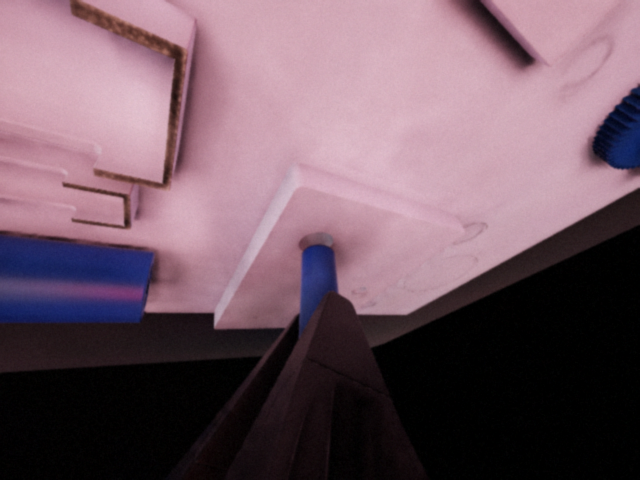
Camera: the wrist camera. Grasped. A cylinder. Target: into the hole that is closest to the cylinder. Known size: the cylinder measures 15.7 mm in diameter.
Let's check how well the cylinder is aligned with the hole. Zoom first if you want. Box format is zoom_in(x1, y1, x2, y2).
zoom_in(260, 220, 370, 330)
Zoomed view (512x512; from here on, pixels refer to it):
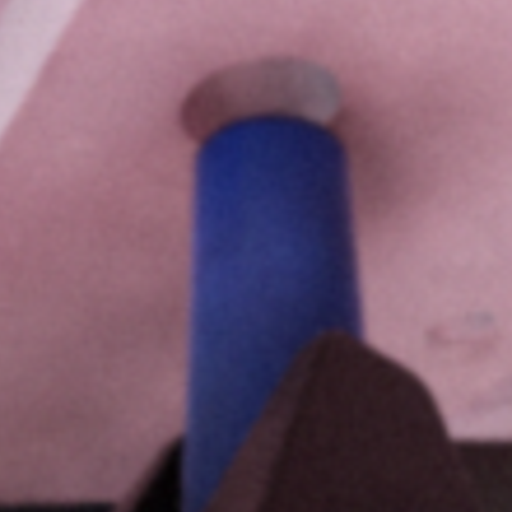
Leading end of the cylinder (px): (272, 164)
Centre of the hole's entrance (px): (260, 108)
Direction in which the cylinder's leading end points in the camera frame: [-0.03, -0.70, 0.71]
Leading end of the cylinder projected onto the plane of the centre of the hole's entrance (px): (259, 106)
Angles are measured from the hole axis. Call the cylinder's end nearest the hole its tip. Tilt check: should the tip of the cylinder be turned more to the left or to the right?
left
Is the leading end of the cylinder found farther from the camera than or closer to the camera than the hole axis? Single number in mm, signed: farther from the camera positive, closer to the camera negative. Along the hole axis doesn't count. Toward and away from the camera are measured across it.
-0.4
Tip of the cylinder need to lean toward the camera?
Yes
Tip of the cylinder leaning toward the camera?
No
